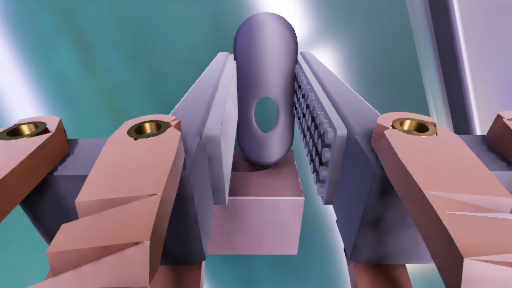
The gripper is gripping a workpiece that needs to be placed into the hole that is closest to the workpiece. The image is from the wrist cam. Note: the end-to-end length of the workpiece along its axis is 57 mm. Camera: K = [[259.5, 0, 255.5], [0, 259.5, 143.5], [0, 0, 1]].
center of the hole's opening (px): [244, 166]
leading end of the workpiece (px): [265, 163]
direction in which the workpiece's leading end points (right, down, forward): [0.01, 0.94, 0.34]

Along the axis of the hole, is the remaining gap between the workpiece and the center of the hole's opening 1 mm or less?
no
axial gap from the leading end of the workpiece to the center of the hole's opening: 6 mm
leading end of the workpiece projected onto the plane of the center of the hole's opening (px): [265, 173]
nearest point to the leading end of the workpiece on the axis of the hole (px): [244, 156]

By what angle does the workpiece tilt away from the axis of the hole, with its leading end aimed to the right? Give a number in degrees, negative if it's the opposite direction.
1

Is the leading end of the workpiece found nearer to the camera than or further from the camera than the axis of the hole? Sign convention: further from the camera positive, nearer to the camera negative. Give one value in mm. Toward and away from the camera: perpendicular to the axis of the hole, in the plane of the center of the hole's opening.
-5

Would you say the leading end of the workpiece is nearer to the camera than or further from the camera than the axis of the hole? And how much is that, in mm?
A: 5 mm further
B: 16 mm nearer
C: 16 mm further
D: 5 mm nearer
D

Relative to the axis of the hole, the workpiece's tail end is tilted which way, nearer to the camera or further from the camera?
further
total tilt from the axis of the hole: 11°
